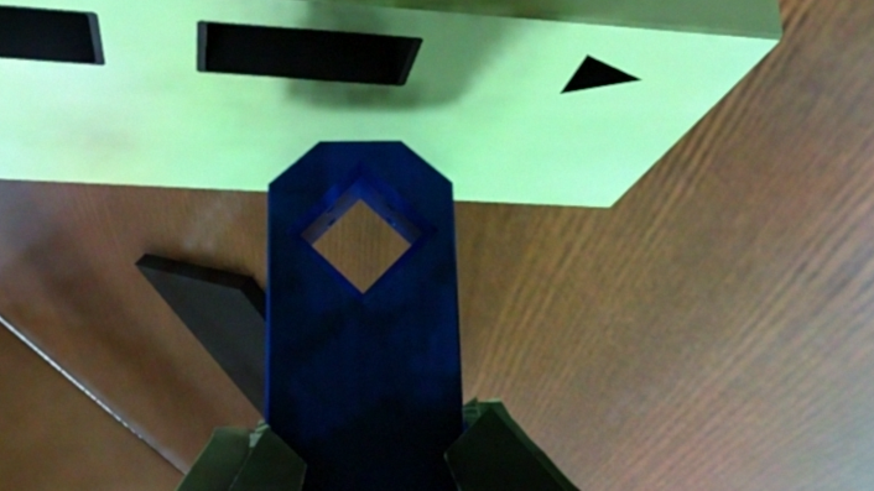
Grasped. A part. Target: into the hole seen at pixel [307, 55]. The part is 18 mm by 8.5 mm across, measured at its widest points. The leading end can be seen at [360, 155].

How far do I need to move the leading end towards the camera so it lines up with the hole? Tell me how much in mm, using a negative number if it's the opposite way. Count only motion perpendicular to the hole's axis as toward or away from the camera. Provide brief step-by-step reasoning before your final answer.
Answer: Leading end at [360, 155], hole at [307, 55]
Gap along the axis ≈ 5.5 mm
Pushed straight in, it lands at [359, 106]
Its miss has a component of 50.2 px further from the camera
Scale that way ≈ 4.6 px/mm
Offset = 50.2 / 4.6 = 10.9 mm
=> 10.9
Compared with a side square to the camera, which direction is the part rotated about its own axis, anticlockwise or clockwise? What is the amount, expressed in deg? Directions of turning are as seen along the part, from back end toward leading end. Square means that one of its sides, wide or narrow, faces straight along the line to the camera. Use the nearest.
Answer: 1 degree clockwise
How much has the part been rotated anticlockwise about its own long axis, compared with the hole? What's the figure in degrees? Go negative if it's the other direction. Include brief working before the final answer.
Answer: Across its leading end, its midline runs from [304, 155] to [415, 154]
Matched to the hole, that would run from [304, 152] to [414, 157]
So it's rolled about 8° anticlockwise
=> 8
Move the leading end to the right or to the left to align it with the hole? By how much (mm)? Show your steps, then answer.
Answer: Leading end at [360, 155], hole at [307, 55]
Gap along the axis ≈ 5.5 mm
Pushed straight in, it lands at [359, 106]
Its miss has a component of 52.2 px to the right
Scale that way ≈ 10.16 px/mm
Offset = 52.2 / 10.16 = 5.1 mm
=> 5.1 mm left
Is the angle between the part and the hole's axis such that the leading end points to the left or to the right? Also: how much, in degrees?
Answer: 1 degree left
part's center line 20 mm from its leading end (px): [363, 347]
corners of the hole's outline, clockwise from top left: [206, 22], [414, 39], [397, 84], [205, 70]
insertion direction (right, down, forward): [-0.03, -0.94, 0.33]
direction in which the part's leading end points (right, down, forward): [-0.04, -0.95, 0.31]
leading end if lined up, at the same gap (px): [306, 108]
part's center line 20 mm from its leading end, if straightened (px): [361, 346]
